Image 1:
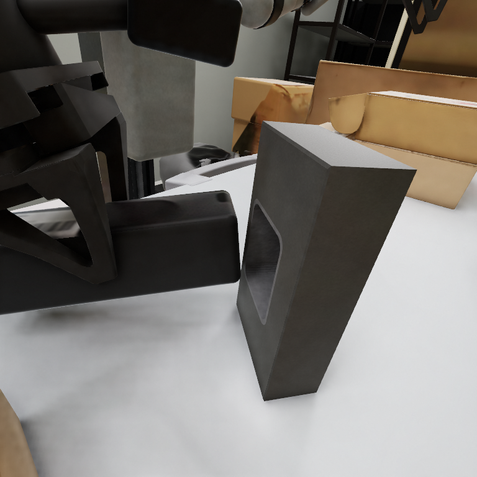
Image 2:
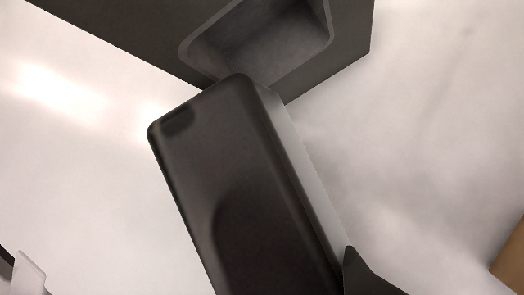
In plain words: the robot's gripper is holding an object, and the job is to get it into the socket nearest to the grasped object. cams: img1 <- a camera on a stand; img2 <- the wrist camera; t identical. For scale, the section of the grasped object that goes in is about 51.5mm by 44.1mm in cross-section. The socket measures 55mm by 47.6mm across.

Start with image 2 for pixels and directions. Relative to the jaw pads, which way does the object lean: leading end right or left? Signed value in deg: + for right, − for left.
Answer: -1
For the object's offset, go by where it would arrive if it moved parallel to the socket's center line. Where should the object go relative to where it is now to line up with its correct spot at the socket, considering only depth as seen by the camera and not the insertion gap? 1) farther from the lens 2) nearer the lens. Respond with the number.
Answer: 2
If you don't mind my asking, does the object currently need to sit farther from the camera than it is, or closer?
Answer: closer
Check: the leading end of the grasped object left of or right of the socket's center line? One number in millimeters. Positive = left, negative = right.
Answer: 30
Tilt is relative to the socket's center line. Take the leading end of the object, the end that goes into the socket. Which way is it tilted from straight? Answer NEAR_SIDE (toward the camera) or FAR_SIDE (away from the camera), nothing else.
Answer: NEAR_SIDE
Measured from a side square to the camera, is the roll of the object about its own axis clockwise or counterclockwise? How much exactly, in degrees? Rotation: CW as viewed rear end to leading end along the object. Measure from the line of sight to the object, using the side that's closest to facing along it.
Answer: Counterclockwise, 21°
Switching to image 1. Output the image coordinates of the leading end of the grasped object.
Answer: (235, 234)
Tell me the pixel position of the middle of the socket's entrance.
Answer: (259, 260)
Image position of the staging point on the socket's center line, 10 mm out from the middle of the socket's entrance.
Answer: (242, 260)
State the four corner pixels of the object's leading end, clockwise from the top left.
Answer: (229, 189), (238, 217), (241, 282), (233, 247)
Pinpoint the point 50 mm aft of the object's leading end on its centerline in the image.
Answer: (159, 244)
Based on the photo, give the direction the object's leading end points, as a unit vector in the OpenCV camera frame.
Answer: [0.99, -0.12, 0.10]
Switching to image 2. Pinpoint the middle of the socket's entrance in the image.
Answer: (269, 46)
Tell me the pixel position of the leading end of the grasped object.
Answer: (217, 105)
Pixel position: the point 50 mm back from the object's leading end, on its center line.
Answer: (269, 214)
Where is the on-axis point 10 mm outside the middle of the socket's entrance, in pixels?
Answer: (280, 66)
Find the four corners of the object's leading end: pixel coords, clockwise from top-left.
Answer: (140, 126), (235, 65), (273, 89), (207, 127)
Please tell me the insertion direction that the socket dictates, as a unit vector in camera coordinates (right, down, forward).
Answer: [-0.43, -0.87, 0.24]
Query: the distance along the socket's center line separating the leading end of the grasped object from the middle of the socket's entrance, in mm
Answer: 8 mm
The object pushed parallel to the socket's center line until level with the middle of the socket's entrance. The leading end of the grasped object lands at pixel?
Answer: (210, 89)
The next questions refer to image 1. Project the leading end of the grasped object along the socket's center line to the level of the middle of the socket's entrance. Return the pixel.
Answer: (246, 234)
